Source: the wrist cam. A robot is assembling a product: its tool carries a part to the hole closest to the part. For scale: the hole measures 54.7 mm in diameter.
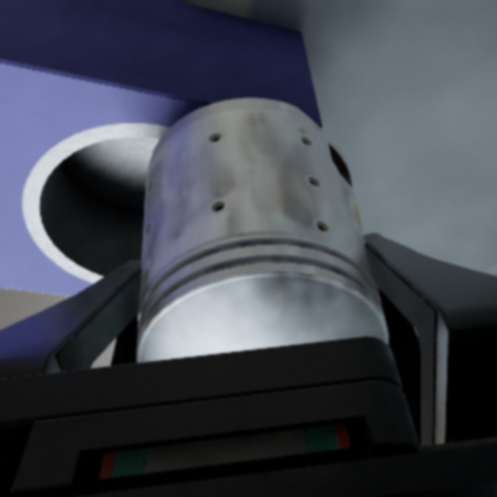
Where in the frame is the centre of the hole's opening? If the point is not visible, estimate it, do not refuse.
(143, 216)
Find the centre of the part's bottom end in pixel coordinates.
(249, 182)
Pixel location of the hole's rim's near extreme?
(137, 137)
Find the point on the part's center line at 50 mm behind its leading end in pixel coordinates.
(262, 327)
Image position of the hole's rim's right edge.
(241, 216)
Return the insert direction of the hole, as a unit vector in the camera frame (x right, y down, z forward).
[-0.13, -0.70, 0.70]
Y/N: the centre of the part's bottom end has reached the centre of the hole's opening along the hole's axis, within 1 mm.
no
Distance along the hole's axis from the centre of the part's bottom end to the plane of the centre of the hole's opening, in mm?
2.9 mm
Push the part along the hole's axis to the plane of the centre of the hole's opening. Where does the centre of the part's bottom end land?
(248, 176)
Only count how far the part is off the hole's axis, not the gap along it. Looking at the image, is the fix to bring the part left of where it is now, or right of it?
The fix is to bring it left.
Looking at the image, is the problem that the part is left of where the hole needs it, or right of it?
It's right of it.
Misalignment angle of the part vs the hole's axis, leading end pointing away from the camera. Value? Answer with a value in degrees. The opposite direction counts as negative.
0
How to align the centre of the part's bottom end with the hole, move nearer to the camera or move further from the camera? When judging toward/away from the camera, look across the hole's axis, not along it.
further
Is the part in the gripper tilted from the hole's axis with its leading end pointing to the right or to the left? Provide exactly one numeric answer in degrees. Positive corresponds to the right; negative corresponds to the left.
0
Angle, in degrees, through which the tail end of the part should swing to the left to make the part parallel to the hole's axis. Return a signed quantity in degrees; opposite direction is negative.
0
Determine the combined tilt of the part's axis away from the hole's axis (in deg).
0°
